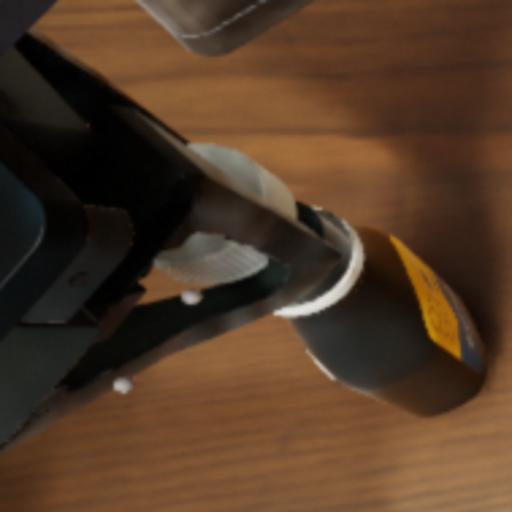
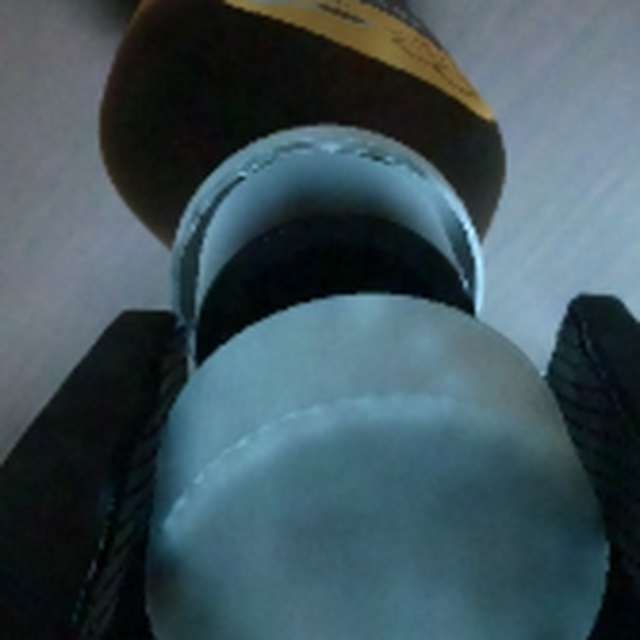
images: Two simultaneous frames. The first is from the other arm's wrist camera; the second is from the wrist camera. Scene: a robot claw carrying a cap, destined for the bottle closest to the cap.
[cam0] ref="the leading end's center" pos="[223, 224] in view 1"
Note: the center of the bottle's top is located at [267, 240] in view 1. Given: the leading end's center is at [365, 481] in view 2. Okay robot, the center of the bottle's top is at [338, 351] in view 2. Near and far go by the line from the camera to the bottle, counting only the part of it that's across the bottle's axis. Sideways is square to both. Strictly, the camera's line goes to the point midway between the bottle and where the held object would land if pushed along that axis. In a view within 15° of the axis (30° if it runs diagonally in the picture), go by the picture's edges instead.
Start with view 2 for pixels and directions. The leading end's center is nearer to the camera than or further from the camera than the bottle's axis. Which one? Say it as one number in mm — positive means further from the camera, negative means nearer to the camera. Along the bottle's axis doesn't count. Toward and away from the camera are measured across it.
2.4
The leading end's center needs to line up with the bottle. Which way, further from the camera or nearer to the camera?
nearer
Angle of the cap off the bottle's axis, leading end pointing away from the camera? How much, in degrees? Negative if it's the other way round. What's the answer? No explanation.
0
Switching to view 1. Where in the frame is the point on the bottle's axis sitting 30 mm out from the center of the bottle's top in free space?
[197, 194]
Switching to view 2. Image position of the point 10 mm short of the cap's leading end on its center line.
[377, 563]
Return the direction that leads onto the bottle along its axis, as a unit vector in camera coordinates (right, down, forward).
[-0.11, -0.48, 0.87]
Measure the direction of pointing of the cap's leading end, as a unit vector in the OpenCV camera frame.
[-0.10, -0.49, 0.87]
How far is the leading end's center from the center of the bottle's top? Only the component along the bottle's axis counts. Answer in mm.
17.2 mm
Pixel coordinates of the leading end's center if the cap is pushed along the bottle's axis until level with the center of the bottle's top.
[347, 374]
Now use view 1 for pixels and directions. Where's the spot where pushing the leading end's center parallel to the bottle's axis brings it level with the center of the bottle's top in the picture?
[261, 249]
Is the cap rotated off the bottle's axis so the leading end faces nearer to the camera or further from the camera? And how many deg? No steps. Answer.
1° nearer
